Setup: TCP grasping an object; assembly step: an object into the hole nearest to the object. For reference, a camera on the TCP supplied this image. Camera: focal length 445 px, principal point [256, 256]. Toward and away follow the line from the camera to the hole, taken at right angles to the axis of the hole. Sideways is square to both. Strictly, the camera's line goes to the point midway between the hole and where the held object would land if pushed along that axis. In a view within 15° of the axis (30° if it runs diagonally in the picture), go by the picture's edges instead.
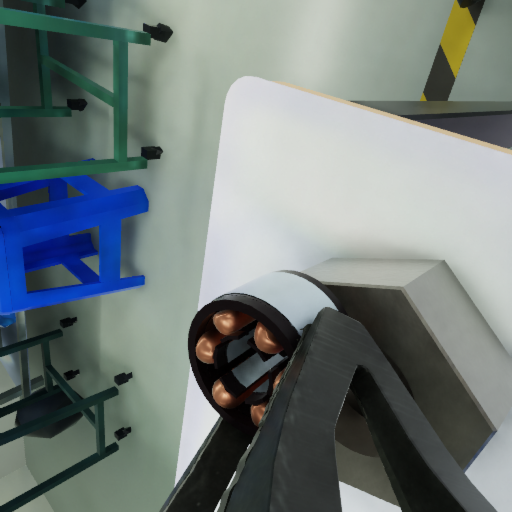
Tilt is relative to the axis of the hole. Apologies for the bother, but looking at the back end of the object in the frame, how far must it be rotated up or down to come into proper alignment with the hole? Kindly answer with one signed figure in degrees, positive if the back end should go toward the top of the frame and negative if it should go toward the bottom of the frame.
+4°

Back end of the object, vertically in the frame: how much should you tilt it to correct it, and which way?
4°, up

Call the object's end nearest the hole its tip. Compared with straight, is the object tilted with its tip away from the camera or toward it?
It's tilted with its tip away from the camera.

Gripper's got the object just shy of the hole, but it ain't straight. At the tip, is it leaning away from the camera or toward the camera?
Away
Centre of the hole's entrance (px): [351, 393]
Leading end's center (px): [295, 330]
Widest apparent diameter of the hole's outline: 146 px
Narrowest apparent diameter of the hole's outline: 97 px
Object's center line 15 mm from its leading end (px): [264, 354]
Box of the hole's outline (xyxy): [297, 329, 416, 457]
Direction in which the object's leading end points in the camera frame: [0.59, -0.26, 0.76]
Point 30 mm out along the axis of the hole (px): [283, 451]

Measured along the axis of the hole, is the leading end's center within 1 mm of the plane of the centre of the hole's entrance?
No
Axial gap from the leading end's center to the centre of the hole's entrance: 9.6 mm
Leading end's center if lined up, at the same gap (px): [332, 409]
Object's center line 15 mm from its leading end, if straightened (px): [258, 352]
